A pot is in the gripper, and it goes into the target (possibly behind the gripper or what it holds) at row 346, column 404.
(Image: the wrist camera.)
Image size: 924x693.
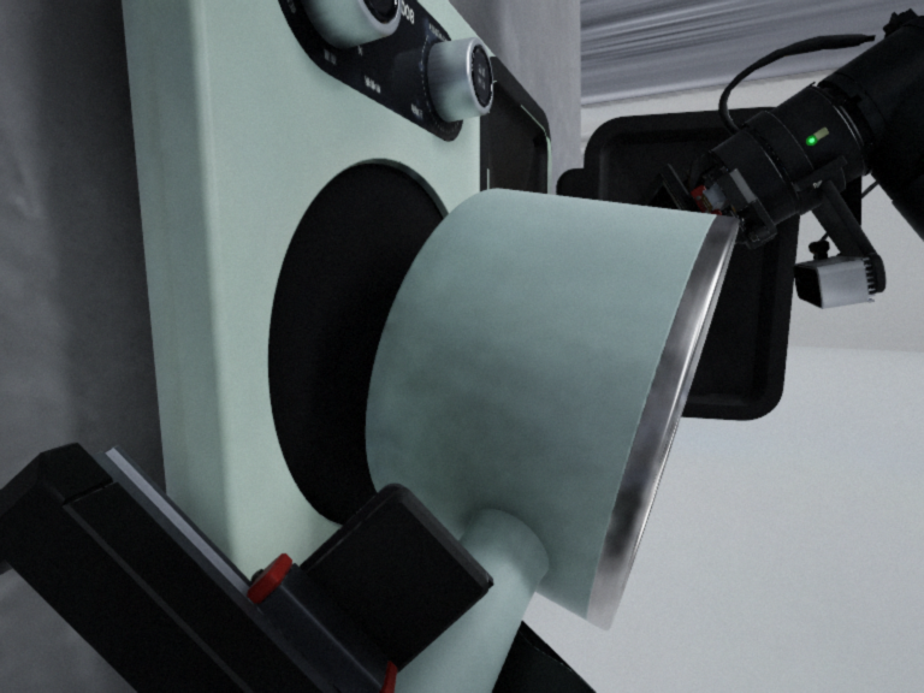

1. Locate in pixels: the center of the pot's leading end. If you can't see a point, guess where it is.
(472, 357)
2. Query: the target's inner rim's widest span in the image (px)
372 px
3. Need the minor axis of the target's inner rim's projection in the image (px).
202 px
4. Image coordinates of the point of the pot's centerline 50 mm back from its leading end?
(573, 390)
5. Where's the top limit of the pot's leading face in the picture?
(516, 197)
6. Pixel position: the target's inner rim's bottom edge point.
(392, 523)
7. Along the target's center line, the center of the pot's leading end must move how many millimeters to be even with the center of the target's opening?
23 mm
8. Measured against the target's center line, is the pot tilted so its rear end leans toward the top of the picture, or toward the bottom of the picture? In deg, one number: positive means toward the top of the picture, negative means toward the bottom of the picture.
-13
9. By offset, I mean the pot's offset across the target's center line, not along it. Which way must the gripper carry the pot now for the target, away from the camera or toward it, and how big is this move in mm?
Toward the camera, 24 mm.
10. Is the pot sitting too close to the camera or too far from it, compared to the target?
Too far
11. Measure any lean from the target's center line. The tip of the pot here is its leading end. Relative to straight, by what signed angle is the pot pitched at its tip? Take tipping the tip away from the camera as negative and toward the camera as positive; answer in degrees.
-2°
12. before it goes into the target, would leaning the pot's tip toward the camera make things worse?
no
